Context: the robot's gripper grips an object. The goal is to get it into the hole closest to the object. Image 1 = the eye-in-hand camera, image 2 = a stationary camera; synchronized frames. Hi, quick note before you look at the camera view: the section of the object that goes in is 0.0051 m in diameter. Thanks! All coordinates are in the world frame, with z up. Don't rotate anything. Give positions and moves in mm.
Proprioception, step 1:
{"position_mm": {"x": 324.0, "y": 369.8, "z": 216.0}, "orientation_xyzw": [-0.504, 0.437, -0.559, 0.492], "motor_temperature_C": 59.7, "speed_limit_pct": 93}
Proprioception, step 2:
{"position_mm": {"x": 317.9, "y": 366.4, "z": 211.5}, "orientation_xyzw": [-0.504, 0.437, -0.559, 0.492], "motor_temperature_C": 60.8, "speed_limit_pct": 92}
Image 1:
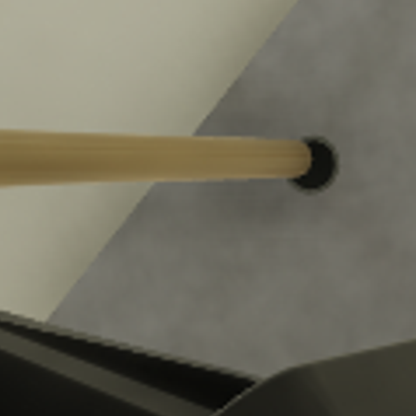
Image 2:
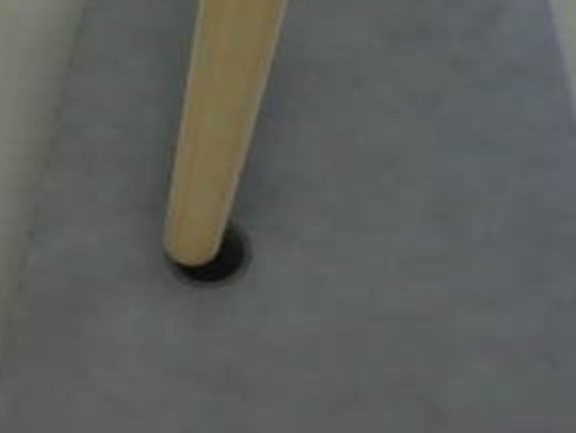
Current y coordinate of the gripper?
366.4
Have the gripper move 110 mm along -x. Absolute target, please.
{"x": 207.9, "y": 366.4, "z": 211.5}
